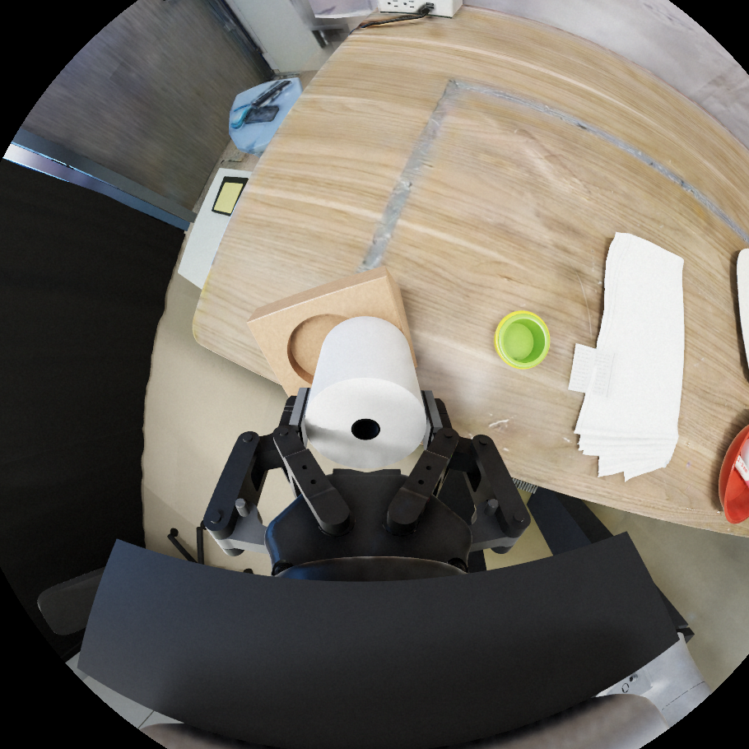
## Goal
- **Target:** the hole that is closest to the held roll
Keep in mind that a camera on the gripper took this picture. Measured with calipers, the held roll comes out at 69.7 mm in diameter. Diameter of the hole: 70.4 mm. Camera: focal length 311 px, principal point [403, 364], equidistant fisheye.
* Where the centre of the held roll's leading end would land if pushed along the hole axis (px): [365, 354]
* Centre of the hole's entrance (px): [330, 354]
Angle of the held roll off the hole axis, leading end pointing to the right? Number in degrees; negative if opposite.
0.6
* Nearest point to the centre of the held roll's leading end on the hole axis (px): [329, 357]
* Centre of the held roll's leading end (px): [365, 357]
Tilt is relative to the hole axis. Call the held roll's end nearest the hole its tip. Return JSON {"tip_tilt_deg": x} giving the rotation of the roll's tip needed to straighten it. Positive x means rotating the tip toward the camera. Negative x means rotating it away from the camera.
{"tip_tilt_deg": 3.2}
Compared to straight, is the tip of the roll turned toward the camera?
No
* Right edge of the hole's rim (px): [374, 358]
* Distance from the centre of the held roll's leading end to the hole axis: 28 mm
